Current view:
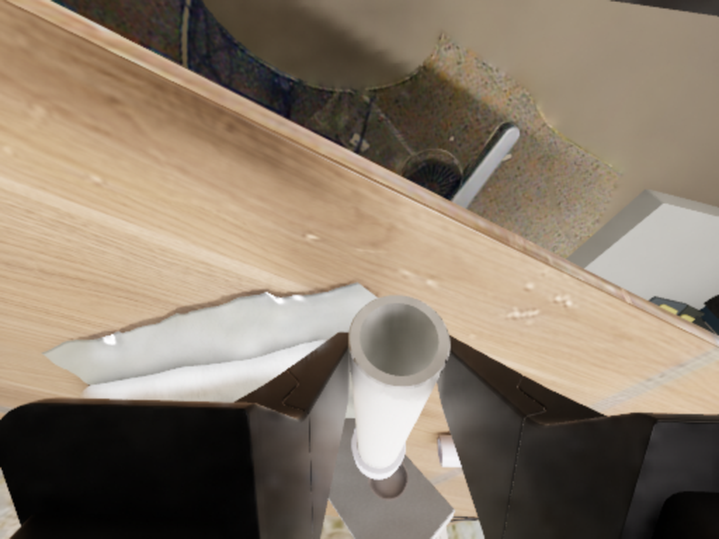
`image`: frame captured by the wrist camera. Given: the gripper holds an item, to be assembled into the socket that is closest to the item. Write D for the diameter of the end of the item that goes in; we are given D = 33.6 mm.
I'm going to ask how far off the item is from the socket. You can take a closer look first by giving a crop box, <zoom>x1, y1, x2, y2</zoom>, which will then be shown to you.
<zoom>230, 209, 560, 539</zoom>
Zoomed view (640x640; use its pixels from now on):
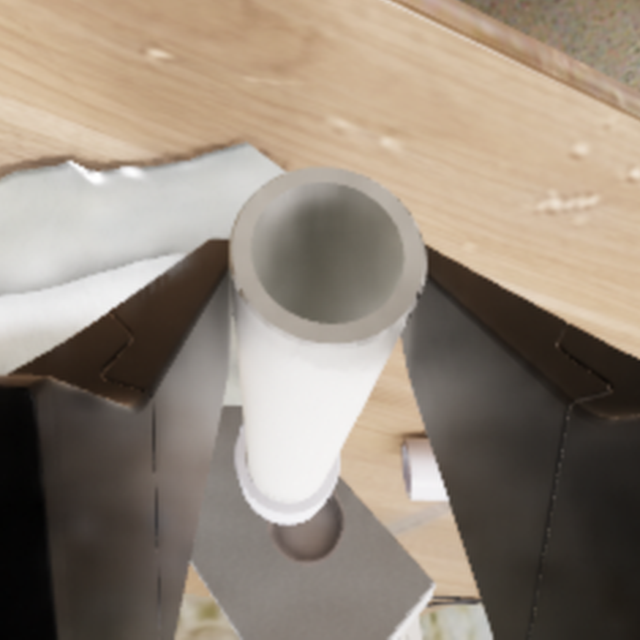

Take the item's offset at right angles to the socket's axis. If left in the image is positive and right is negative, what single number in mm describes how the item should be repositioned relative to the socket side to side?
-5 mm

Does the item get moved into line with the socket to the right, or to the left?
right

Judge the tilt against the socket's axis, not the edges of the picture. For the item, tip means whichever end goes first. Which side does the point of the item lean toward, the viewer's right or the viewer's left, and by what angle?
The viewer's left, 3°

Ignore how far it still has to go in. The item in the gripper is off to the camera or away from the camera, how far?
To the camera, 12 mm.

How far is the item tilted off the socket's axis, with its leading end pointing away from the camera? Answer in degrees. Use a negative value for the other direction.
12

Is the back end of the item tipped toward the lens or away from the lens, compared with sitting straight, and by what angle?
Toward the lens, 12°
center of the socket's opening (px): (305, 519)
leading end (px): (285, 468)
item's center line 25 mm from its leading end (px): (287, 456)
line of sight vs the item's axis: 8°
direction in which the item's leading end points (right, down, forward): [0.02, 0.60, 0.80]
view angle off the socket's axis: 16°
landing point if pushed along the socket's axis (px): (300, 549)
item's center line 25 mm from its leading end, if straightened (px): (280, 440)
